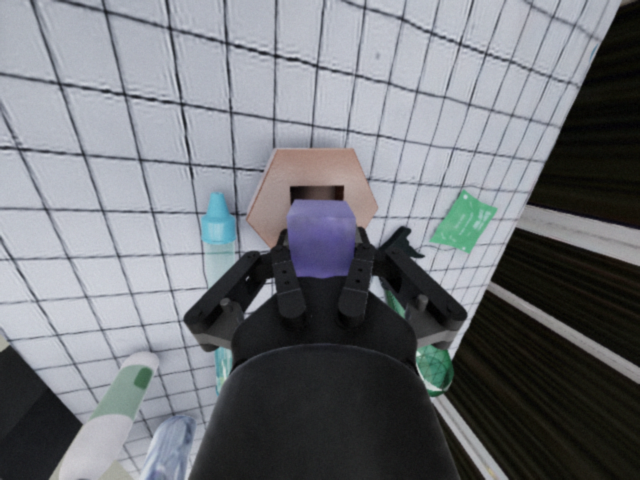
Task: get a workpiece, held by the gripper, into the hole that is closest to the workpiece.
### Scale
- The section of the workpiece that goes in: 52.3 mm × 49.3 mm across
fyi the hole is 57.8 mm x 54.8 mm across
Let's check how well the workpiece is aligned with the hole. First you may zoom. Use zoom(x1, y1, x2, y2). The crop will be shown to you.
zoom(270, 150, 400, 280)
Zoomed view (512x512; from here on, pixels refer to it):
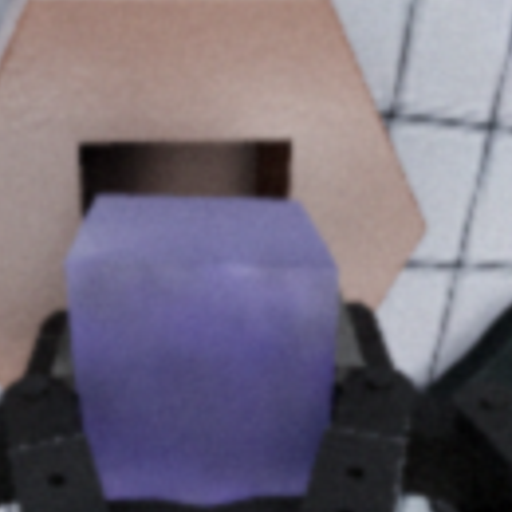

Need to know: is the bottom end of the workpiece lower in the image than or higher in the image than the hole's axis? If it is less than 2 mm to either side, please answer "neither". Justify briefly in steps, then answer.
Leading end at [199, 297], hole at [188, 251]
Gap along the axis ≈ 12.7 mm
Pushed straight in, it lands at [186, 280]
Its miss has a component of 28.7 px down in the image
Scale that way ≈ 3.65 px/mm
Offset = 28.7 / 3.65 = 7.9 mm
Answer: Lower

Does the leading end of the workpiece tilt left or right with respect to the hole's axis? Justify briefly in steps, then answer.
Leading end at [199, 297]
50 mm back along its center line: [195, 386]
If it were straight, that would be at [271, 387]
The difference has a component of 73.1 px left
At about 5.0 px/mm, that's 73.1 / 5.0 = 14.6 mm
Its back end leans asin(14.6 / 50) = 17° that way, so its leading end points right
Answer: Right
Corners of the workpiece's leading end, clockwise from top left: [95, 195], [302, 193], [294, 389], [107, 389]
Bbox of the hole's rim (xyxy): [75, 131, 293, 364]
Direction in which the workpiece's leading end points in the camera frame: [0.02, -0.41, 0.91]
